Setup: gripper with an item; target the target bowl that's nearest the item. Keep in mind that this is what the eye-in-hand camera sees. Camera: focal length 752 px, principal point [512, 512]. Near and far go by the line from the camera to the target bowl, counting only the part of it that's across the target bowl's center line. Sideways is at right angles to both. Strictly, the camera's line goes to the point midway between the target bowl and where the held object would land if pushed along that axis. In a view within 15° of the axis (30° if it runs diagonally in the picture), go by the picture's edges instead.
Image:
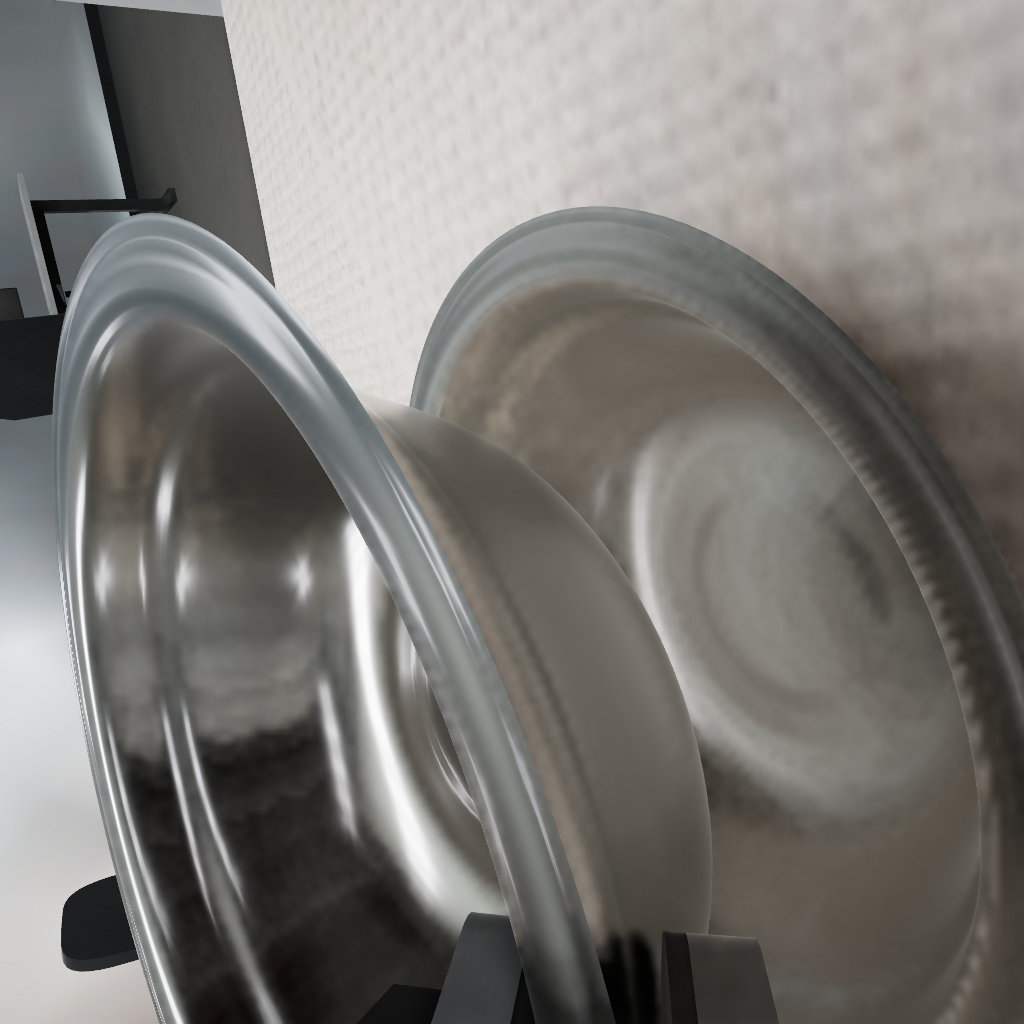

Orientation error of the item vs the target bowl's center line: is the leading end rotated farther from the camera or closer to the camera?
farther

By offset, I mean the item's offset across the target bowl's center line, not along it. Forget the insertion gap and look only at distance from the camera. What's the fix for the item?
Move it toward the camera.

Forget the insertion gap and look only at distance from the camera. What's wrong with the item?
Too far from the camera.
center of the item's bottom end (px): [498, 712]
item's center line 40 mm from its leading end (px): [240, 822]
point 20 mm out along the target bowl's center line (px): [474, 716]
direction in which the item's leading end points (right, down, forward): [0.75, -0.15, 0.64]
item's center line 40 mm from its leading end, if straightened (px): [228, 822]
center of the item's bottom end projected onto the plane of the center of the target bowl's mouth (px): [571, 683]
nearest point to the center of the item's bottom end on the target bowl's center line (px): [511, 701]
